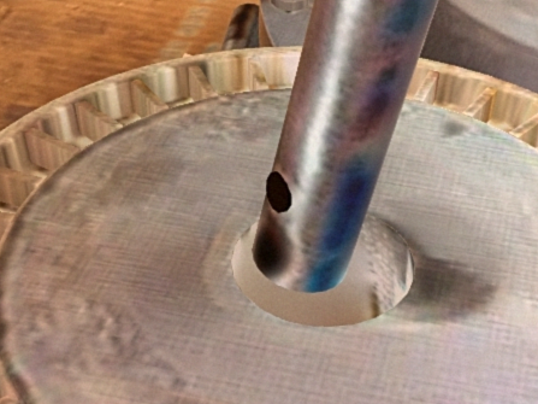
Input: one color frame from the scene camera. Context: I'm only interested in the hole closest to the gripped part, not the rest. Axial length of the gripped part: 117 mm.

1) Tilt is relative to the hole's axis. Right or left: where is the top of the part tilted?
right

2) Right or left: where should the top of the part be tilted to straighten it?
left

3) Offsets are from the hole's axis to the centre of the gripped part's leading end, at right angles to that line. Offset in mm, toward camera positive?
5 mm

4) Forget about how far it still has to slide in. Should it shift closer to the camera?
No

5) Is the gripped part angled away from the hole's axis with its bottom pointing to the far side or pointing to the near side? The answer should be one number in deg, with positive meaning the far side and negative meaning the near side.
0
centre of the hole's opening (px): (323, 261)
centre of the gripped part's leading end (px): (299, 260)
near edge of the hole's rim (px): (320, 327)
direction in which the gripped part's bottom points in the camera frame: [-0.22, 0.72, 0.66]
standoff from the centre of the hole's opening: 4 mm
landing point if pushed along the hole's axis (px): (298, 281)
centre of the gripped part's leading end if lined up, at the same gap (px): (324, 240)
